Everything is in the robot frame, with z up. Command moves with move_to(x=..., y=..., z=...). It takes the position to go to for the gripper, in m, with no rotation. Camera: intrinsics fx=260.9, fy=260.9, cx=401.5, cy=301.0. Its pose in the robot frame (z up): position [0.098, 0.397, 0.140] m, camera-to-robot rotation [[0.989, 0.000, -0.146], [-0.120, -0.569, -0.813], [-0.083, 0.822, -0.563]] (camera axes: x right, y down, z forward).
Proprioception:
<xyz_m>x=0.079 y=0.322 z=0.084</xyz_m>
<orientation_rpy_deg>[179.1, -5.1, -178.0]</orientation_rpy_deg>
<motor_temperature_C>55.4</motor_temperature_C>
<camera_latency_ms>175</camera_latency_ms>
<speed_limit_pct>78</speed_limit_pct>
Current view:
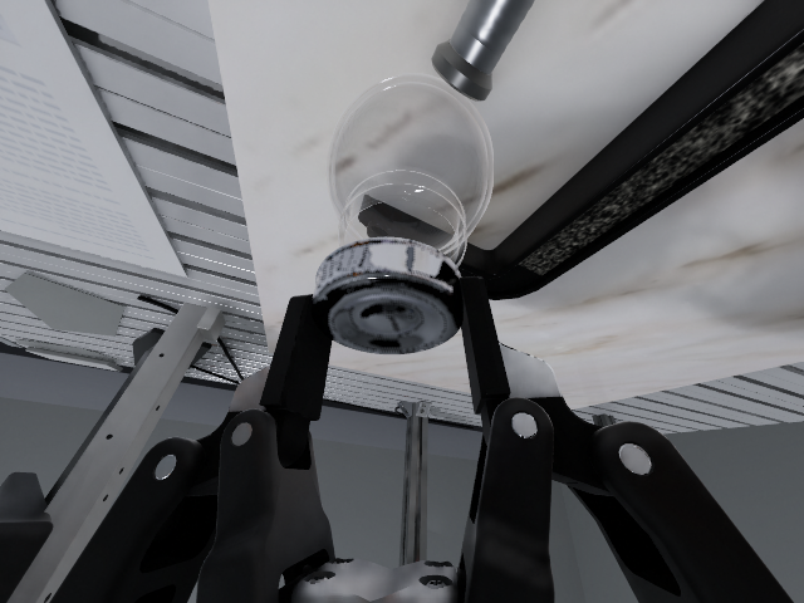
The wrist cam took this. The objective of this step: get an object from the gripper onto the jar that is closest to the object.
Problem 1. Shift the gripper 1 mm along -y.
move_to(x=0.079, y=0.321, z=0.084)

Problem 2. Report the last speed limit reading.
78%
